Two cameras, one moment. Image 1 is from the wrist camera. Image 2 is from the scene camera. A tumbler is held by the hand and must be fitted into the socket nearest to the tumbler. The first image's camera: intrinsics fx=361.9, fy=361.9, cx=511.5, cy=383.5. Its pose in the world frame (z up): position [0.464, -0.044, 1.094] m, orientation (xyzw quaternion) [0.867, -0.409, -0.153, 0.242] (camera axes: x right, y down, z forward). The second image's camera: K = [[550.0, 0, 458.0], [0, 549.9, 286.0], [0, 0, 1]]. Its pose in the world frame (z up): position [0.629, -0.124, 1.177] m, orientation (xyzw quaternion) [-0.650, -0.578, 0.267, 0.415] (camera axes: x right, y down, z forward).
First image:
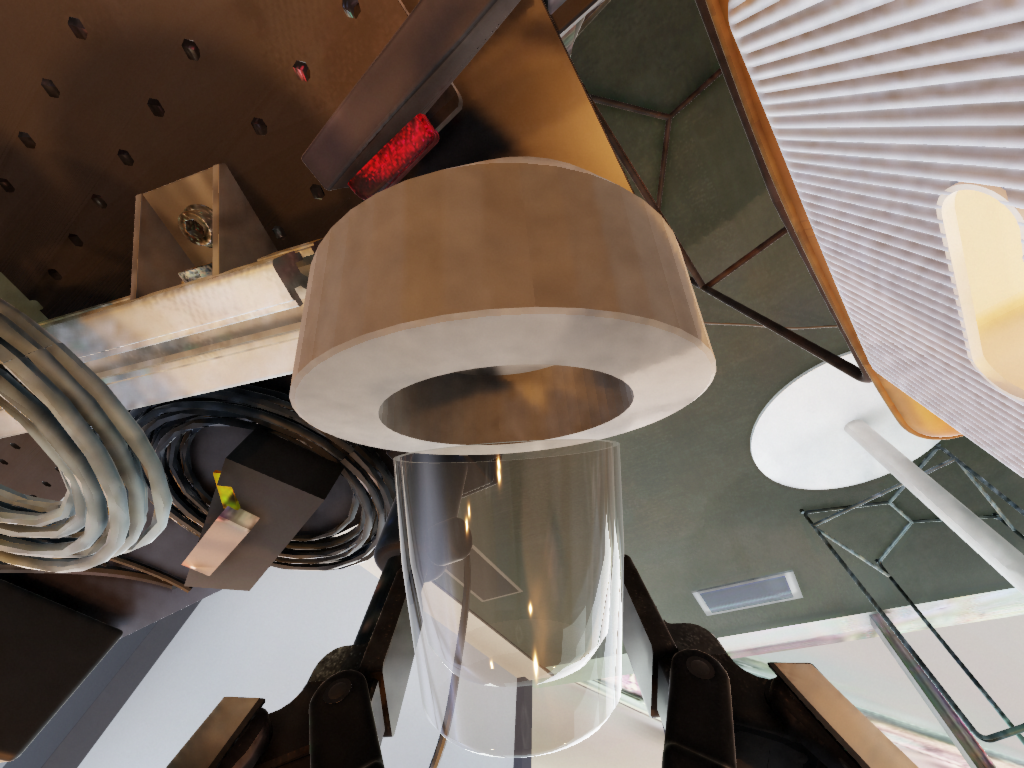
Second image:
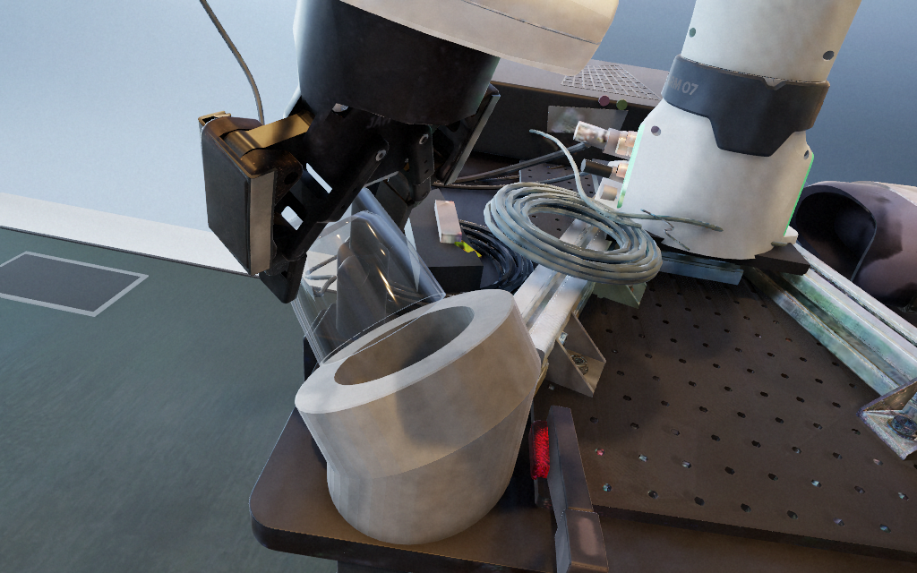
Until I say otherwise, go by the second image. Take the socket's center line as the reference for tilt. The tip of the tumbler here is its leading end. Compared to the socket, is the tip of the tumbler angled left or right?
Right.
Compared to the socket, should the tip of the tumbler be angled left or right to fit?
Left.
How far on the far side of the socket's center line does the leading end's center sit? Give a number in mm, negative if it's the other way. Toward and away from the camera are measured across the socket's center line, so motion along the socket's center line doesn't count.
11.8
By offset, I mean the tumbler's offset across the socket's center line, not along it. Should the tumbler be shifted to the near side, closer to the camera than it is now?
Yes
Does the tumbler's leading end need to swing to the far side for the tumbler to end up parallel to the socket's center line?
yes
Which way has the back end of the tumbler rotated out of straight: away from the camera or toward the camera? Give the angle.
Away from the camera, 6°
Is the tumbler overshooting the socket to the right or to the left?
left
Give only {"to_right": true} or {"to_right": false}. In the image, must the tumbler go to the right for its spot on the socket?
{"to_right": true}
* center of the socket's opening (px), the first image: (507, 416)
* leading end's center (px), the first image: (507, 453)
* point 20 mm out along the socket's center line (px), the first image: (512, 478)
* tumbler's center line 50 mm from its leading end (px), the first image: (517, 613)
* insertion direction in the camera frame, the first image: [-0.07, -0.92, 0.37]
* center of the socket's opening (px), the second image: (404, 342)
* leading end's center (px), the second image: (383, 327)
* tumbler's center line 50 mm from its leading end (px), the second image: (336, 246)
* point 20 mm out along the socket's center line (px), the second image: (387, 309)
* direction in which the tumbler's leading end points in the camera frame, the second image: [0.48, 0.87, 0.12]
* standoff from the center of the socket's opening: 9.5 mm
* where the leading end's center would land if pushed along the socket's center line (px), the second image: (390, 342)
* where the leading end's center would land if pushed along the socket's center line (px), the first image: (505, 427)
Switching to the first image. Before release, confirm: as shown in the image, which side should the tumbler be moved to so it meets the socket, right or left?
Right
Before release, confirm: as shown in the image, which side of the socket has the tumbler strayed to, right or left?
Left
